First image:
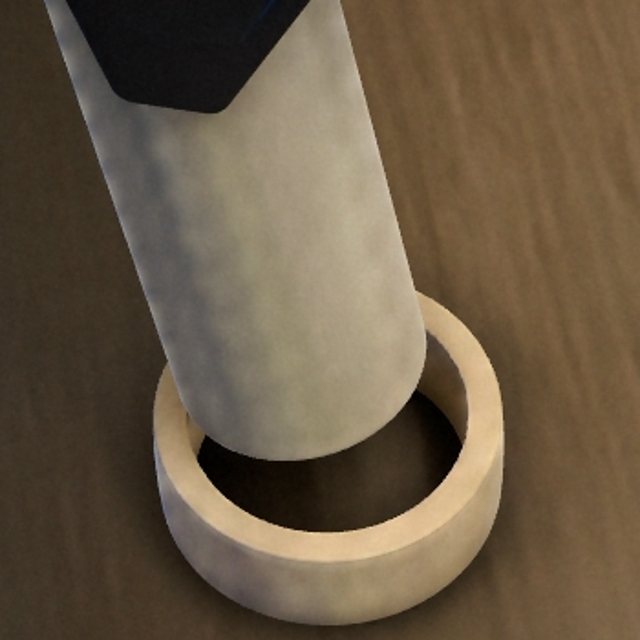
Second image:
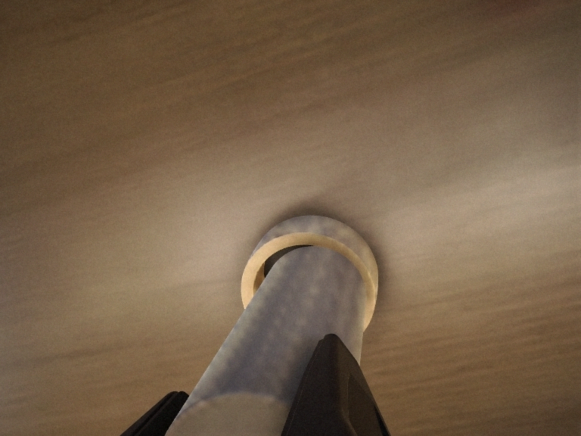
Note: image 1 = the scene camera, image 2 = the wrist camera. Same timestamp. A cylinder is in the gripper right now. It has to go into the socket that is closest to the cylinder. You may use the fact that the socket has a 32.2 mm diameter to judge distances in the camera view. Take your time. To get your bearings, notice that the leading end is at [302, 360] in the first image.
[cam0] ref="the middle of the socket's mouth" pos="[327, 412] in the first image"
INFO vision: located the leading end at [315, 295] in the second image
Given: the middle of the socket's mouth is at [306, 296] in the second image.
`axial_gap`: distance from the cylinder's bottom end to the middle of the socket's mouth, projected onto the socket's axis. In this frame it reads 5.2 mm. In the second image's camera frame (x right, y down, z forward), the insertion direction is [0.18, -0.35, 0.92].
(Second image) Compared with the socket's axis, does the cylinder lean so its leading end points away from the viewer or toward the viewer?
away

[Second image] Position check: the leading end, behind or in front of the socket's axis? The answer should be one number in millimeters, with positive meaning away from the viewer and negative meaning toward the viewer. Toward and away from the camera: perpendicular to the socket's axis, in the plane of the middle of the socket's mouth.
-4.1

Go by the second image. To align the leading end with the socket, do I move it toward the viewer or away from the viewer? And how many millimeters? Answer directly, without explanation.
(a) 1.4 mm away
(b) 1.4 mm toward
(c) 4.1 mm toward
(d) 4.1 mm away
d
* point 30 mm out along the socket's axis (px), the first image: [320, 261]
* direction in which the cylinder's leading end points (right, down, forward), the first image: [0.12, 0.61, 0.78]
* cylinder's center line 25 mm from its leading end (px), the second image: [304, 327]
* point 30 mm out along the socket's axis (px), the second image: [288, 350]
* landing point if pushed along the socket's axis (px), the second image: [317, 286]
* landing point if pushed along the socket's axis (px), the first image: [303, 386]

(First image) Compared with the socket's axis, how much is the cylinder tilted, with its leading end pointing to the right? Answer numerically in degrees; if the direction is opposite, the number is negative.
8

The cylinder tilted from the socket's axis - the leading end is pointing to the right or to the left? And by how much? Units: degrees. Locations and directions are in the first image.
8 degrees right
